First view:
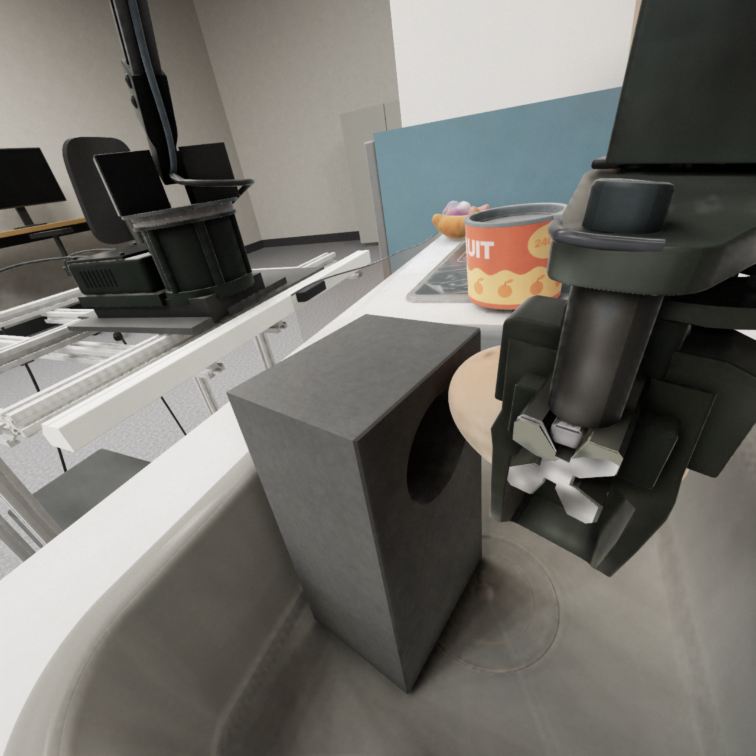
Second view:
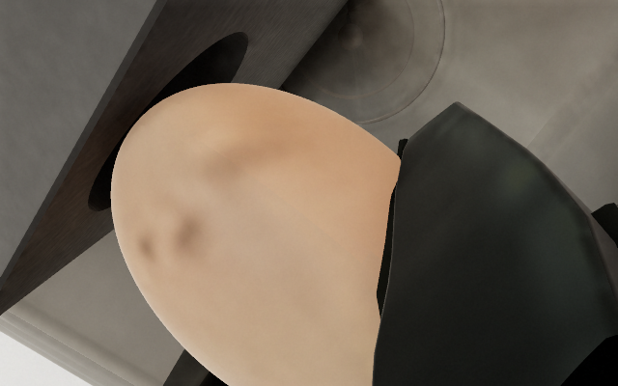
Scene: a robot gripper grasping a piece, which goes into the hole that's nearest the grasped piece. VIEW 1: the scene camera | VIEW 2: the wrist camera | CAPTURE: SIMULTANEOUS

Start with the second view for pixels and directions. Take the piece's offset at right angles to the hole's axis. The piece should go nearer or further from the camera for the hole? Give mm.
Further, 20.1 mm.
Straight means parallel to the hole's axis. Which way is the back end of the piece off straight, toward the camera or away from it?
Away from the camera, by 8°.
